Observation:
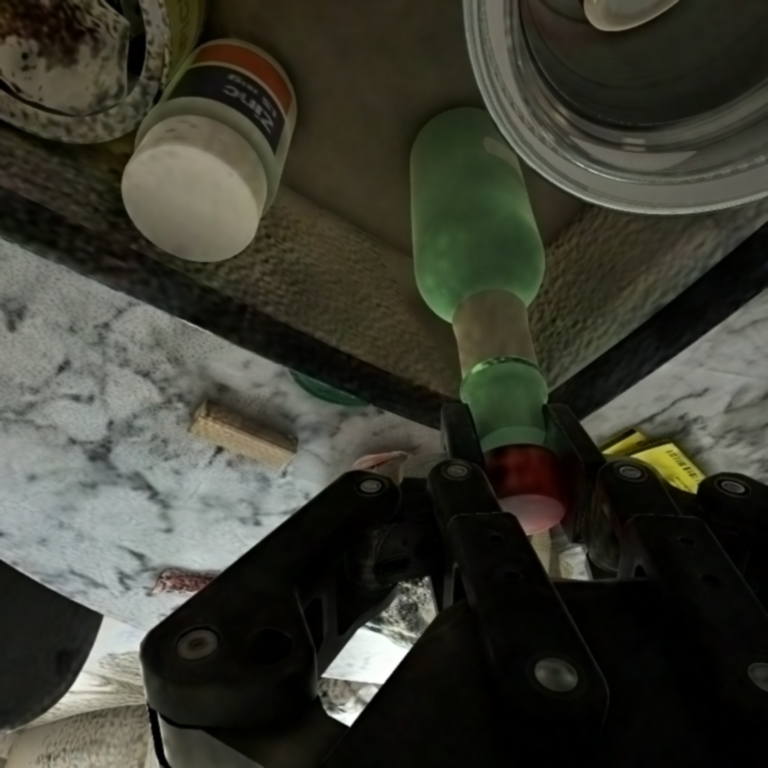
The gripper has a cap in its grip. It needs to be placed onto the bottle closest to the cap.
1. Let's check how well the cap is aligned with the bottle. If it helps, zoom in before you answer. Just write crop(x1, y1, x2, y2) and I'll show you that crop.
crop(400, 320, 620, 540)
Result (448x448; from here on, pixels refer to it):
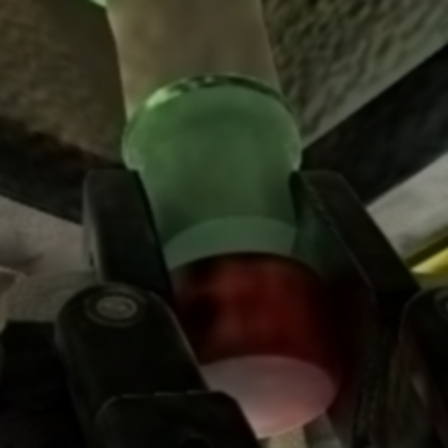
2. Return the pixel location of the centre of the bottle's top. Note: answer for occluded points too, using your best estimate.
[232, 264]
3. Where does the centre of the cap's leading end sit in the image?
[228, 303]
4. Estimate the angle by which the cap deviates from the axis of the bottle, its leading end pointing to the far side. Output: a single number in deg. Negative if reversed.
-3
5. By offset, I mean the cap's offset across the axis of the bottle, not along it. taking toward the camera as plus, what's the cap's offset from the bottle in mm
+9 mm
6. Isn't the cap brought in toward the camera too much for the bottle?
Yes
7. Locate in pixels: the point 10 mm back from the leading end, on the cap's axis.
[241, 374]
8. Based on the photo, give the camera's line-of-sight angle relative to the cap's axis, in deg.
58°
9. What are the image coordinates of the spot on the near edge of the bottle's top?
[223, 215]
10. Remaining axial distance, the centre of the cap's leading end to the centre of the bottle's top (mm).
12 mm
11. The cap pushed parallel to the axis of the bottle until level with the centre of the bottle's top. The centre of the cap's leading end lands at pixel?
[215, 227]
